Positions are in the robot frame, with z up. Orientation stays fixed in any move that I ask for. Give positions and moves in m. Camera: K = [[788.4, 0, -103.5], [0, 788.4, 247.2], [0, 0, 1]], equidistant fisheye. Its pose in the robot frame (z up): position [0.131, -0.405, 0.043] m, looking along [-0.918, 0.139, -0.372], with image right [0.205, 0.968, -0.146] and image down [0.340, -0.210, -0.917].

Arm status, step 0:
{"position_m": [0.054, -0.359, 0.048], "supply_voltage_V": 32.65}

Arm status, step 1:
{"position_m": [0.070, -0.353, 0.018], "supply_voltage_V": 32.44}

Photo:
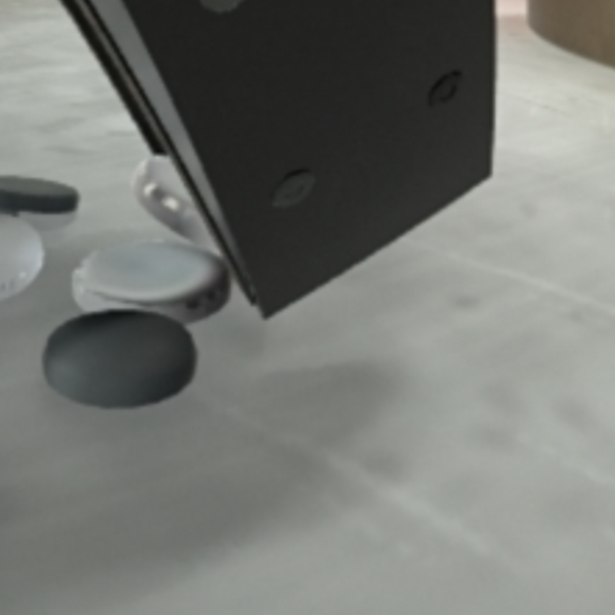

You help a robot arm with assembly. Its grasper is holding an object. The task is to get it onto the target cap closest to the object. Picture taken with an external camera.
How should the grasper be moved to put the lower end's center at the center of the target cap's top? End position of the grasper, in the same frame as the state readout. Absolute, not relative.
[0.059, -0.355, 0.009]

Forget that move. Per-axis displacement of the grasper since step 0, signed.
[0.016, 0.006, -0.030]

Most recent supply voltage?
32.44 V
